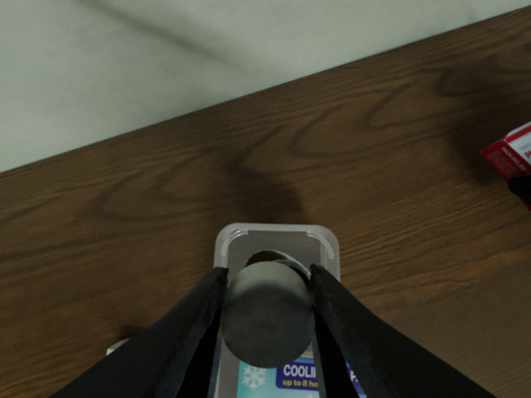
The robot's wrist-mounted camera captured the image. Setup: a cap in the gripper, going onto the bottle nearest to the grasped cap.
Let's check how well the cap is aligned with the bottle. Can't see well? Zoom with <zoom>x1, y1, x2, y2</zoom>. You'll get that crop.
<zoom>170, 218, 350, 398</zoom>
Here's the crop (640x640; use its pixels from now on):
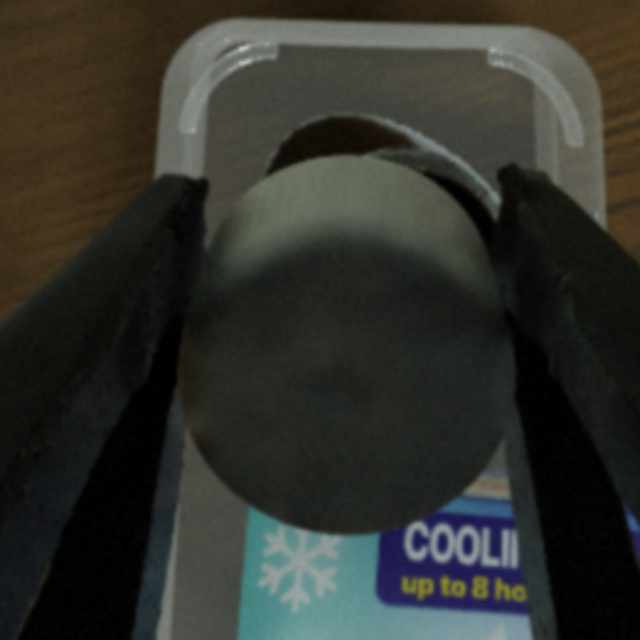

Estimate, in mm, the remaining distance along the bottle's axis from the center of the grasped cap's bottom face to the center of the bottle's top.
Hard to tell from nearly end-on: roughly 9 to 22 mm. A side view would help.

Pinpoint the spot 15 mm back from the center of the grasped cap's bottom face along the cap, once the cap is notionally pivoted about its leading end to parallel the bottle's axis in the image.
x=346, y=324

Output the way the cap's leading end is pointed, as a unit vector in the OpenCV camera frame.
[0.02, -0.12, 0.99]

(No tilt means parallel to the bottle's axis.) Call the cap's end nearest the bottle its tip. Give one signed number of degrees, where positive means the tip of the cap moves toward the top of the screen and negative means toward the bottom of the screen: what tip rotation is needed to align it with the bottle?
-20

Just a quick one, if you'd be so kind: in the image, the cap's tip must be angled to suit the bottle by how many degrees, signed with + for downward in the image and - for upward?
+20°

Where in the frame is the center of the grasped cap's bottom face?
x=347, y=294

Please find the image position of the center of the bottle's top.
x=410, y=269

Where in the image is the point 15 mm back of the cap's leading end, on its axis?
x=346, y=385

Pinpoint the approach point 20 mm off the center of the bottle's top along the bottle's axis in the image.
x=423, y=297

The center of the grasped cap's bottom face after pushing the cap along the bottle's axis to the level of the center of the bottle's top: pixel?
x=348, y=267

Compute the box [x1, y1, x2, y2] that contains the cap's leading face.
[201, 154, 493, 429]
